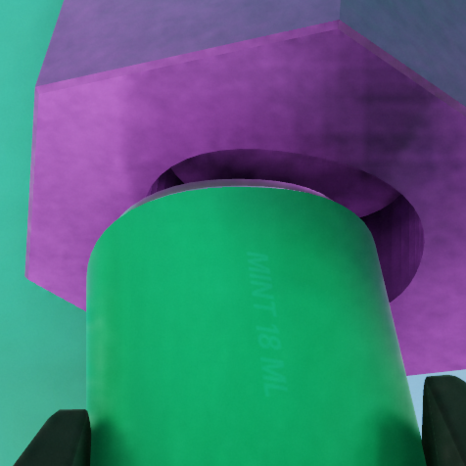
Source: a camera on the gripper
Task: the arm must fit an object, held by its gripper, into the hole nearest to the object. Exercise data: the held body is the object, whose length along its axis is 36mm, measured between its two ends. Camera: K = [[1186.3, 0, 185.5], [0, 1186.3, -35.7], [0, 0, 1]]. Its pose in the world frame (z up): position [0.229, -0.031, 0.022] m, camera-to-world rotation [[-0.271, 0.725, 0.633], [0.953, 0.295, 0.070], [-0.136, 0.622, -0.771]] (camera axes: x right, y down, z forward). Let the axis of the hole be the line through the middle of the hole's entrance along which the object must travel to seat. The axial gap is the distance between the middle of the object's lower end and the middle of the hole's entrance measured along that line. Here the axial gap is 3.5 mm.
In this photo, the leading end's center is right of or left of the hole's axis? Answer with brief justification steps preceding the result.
Leading end at (227,242), hole at (279,240)
Gap along the axis ≈ 3.5 mm
Pushed straight in, it lands at (231,217)
Its miss has a component of 50.9 px left
Scale that way ≈ 8.98 px/mm
Offset = 50.9 / 8.98 = 5.7 mm
Final answer: Left
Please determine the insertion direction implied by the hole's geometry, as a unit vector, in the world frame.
[0.00, 0.00, -1.00]
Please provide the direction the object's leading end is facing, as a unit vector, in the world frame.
[0.07, -0.19, -0.98]
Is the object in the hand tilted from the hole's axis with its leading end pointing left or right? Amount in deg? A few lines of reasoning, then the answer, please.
Leading end at (227,242)
20 mm back along its center line: (246,410)
If it were straight, that would be at (204,410)
The difference has a component of 41.7 px right
At about 10.47 px/mm, that's 41.7 / 10.47 = 4.0 mm
Its tail end leans asin(4.0 / 20) = 12° that way, so its leading end points left
Final answer: 12° left
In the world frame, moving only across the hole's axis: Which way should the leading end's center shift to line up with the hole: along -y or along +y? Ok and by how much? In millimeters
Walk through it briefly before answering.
Move right ≈ 5.7 mm, along [-0.24, 0.97, 0.00]
Move farther from the camera ≈ 2.8 mm, along [0.97, 0.24, 0.00]
y: 5.7 × 0.97 + 2.8 × 0.24 = 6.2 mm
Final answer: 6.2 mm +y
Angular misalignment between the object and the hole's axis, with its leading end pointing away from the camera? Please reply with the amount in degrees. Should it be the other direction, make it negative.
+1
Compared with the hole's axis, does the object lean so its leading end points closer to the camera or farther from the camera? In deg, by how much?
1° farther
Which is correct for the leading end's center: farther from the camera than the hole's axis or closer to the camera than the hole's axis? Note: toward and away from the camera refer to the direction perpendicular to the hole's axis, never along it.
Closer
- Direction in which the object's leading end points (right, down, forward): [-0.06, -0.62, 0.78]
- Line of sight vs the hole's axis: 52°
